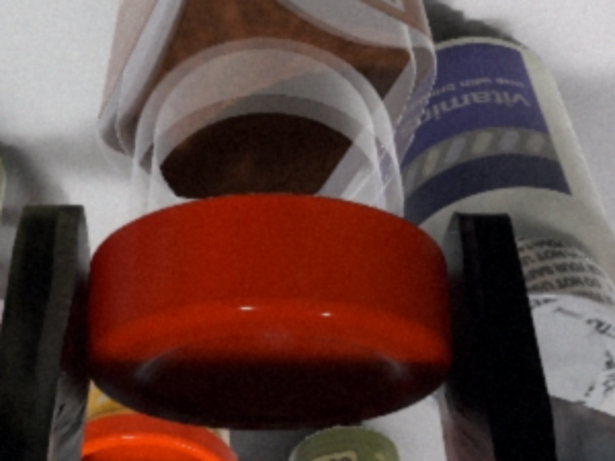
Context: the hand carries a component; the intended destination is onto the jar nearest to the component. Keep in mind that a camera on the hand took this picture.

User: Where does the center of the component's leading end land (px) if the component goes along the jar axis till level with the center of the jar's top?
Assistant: [266, 198]
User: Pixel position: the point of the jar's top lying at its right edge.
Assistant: [405, 211]
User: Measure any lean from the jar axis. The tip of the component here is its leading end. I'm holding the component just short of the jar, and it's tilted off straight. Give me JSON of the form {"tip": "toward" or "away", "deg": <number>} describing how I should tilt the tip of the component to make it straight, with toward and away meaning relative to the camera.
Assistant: {"tip": "away", "deg": 24}
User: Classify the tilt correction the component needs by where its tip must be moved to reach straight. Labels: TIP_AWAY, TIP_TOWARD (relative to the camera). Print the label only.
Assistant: TIP_AWAY
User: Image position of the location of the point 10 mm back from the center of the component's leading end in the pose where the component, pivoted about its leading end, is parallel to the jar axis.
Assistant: [270, 332]
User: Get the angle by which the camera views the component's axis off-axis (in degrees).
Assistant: 66
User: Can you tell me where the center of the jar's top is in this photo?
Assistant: [266, 215]
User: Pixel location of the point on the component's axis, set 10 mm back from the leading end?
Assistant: [268, 352]
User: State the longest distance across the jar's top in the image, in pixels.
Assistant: 275
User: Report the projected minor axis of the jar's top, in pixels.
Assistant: 218
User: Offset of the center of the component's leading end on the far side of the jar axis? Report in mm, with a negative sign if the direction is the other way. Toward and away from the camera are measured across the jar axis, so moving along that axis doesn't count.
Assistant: -3
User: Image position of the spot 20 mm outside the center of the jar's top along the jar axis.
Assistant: [269, 314]
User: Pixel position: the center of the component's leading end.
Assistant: [268, 277]
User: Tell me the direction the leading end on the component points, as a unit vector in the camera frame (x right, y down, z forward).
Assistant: [-0.01, -0.91, 0.41]
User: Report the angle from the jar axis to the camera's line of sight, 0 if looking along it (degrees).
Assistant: 38
